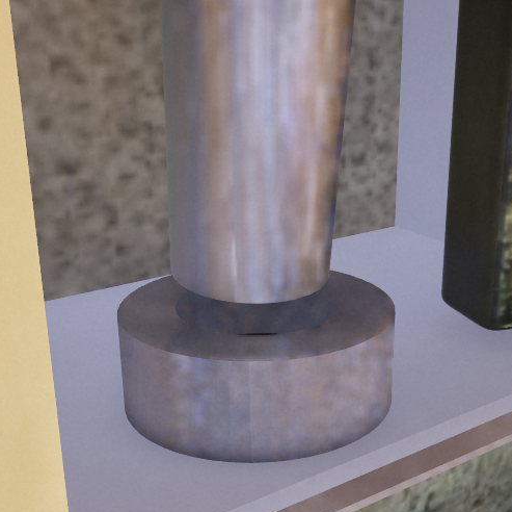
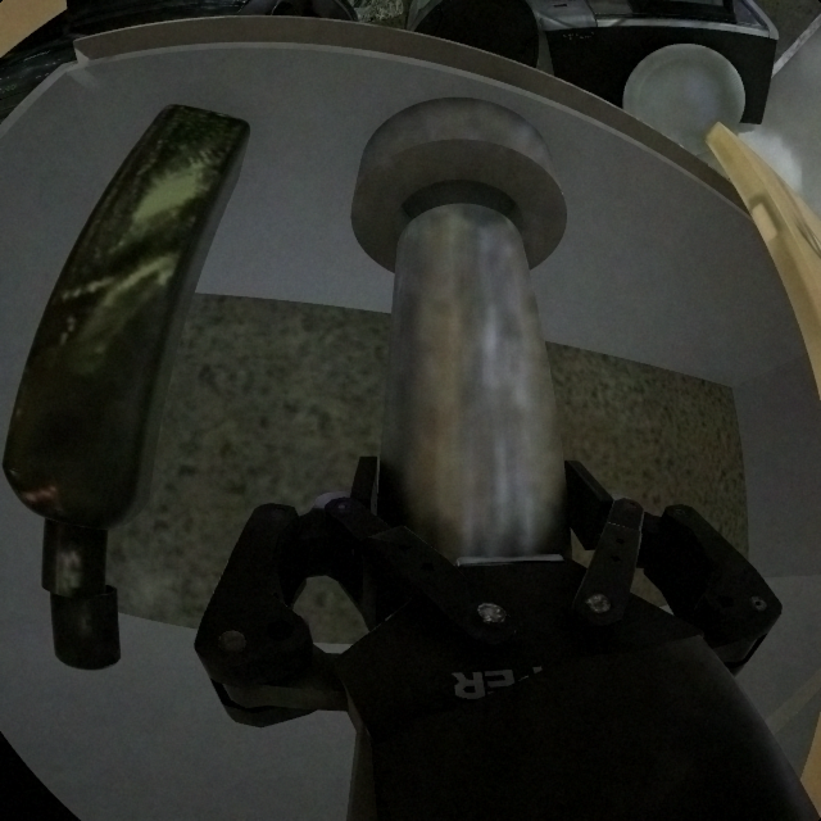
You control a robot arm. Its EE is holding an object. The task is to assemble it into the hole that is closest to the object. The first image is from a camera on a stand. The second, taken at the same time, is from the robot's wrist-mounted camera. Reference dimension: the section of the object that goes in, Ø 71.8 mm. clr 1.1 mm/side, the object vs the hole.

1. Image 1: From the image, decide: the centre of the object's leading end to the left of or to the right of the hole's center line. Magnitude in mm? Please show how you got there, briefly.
Leading end at (250, 271), hole at (258, 304)
Gap along the axis ≈ 14.8 mm
Pushed straight in, it lands at (251, 302)
Its miss has a component of 6.6 px to the left
Scale that way ≈ 2.21 px/mm
Offset = 6.6 / 2.21 = 3.0 mm
Answer: left, 3.0 mm
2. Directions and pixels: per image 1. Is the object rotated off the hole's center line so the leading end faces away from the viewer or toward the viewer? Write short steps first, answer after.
Leading end at (250, 271)
50 mm back along its center line: (254, 162)
If it were straight, that would be at (248, 160)
The difference has a component of 1.8 px toward the viewer
At about 0.47 px/mm, that's 1.8 / 0.47 = 3.8 mm
Its tail end leans asin(3.8 / 50) = 4° that way, so its leading end points away from the viewer
Answer: away
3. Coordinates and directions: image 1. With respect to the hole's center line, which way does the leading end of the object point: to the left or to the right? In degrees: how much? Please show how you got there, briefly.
Leading end at (250, 271)
50 mm back along its center line: (254, 162)
If it were straight, that would be at (248, 160)
The difference has a component of 5.6 px to the right
At about 2.36 px/mm, that's 5.6 / 2.36 = 2.4 mm
Its tail end leans asin(2.4 / 50) = 3° that way, so its leading end points to the left
Answer: left, 3 degrees
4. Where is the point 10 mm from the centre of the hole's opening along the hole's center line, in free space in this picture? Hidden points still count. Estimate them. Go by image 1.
(257, 283)
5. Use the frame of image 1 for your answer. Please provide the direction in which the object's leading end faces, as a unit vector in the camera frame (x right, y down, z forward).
[-0.07, 0.89, 0.44]
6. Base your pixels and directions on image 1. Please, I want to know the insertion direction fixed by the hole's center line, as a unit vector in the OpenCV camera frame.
[-0.02, 0.93, 0.38]
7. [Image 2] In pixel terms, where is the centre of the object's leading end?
(460, 250)
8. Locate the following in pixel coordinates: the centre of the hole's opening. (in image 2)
(459, 227)
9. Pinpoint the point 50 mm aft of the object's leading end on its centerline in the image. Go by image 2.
(465, 322)
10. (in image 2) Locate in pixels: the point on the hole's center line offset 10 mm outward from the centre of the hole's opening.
(459, 240)
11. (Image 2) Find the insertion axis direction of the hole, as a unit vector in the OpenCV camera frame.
[0.04, -0.95, 0.30]
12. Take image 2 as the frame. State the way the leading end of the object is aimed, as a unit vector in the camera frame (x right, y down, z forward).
[0.02, -0.92, 0.38]
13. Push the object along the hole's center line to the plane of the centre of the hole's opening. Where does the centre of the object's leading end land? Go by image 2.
(459, 232)
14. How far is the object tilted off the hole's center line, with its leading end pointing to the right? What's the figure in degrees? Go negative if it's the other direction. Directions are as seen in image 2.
-2
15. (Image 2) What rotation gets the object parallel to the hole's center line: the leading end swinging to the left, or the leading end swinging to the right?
right
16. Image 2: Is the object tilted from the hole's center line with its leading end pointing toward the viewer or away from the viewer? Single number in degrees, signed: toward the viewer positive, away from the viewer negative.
-5
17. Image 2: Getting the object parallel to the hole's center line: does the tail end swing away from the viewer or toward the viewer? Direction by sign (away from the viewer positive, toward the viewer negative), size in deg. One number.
5
